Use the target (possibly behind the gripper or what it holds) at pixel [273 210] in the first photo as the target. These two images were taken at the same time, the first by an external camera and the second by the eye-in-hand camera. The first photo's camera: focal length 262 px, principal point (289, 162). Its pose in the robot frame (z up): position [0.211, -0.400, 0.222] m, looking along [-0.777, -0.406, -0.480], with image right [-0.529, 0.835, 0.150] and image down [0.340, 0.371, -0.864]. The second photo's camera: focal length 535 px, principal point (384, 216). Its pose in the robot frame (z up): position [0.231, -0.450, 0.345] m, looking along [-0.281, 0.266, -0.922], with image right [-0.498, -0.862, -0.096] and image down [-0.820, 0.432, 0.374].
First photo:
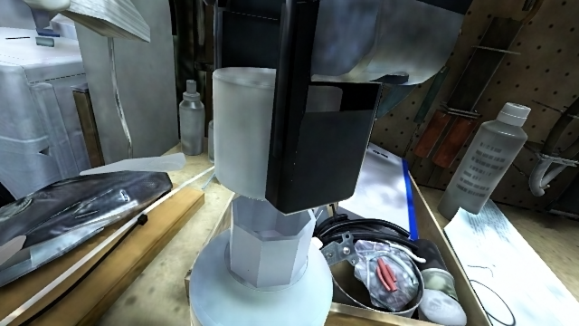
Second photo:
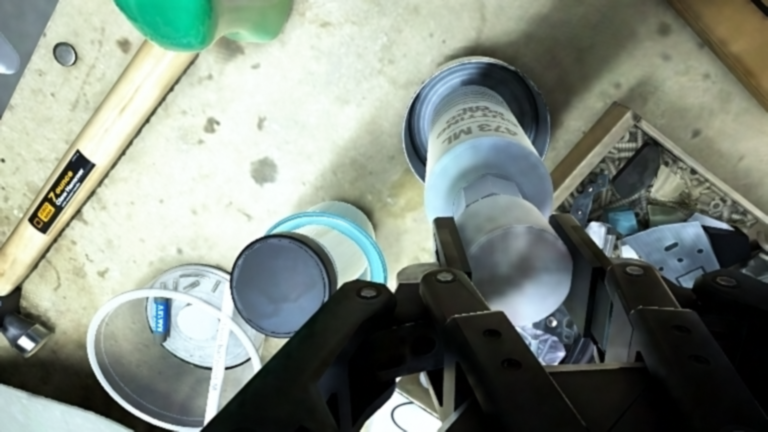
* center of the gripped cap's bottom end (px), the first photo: (274, 170)
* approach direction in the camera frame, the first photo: [-0.15, 0.86, 0.48]
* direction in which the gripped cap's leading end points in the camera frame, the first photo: [-0.10, 0.91, 0.41]
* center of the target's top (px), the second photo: (495, 228)
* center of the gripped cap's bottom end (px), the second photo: (498, 241)
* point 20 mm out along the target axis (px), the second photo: (501, 253)
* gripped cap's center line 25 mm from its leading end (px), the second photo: (516, 278)
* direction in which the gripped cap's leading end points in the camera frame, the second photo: [0.00, -0.37, 0.93]
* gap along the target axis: 15.1 mm
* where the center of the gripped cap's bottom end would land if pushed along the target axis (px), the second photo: (494, 223)
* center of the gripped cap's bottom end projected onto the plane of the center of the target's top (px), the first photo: (268, 212)
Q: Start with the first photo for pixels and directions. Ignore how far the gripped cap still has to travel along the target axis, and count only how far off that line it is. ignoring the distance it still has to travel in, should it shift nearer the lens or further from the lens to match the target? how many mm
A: further from the lens, 1.4 mm
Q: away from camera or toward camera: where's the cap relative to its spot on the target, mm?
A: toward camera, 1.4 mm
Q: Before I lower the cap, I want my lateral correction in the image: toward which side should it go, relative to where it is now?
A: The right.
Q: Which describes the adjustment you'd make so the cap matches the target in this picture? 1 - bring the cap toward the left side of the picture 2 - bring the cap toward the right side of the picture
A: 2
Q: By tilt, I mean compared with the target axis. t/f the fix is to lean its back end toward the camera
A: true
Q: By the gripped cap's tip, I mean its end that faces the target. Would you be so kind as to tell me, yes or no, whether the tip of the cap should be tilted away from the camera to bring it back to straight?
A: Yes
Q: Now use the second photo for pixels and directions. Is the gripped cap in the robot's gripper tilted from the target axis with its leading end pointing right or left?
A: left
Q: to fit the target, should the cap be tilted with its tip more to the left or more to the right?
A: right
